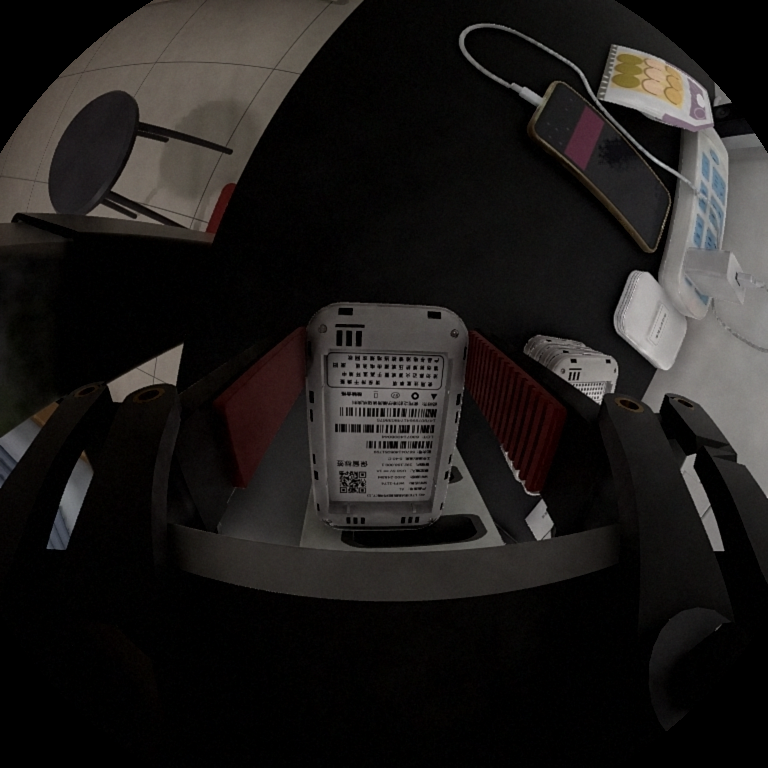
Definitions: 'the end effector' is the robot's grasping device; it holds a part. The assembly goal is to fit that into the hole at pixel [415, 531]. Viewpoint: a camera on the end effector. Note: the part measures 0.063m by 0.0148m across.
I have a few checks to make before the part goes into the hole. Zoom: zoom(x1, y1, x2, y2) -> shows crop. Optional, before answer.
zoom(130, 240, 560, 670)
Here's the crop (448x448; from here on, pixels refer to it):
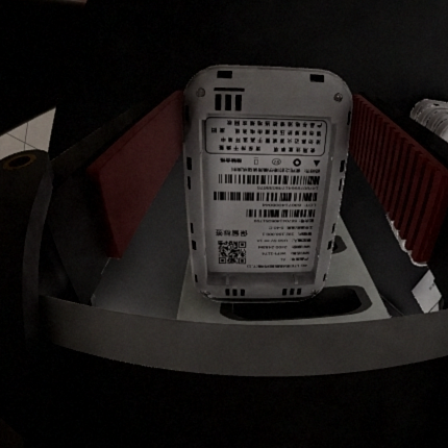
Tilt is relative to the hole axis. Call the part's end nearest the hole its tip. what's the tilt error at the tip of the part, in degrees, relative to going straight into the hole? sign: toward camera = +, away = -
+2°
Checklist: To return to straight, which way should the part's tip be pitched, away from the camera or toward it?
The tip should be pitched 2° away from the camera.
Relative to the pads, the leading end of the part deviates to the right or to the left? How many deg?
Left, 1 degree
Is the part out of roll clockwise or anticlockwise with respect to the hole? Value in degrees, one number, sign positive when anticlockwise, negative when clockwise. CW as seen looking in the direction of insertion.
0
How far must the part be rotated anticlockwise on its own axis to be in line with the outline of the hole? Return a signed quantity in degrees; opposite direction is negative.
0
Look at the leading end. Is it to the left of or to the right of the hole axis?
Left
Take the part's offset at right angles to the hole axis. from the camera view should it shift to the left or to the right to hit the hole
to the right
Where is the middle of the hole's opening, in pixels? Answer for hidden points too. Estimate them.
(297, 303)
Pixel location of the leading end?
(258, 297)
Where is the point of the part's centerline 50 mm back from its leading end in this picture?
(263, 211)
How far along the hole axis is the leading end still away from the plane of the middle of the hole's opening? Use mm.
4 mm
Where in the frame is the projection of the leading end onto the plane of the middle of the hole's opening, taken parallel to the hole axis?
(258, 302)
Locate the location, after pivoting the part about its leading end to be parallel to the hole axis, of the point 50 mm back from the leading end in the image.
(262, 213)
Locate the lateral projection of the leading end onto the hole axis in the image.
(298, 297)
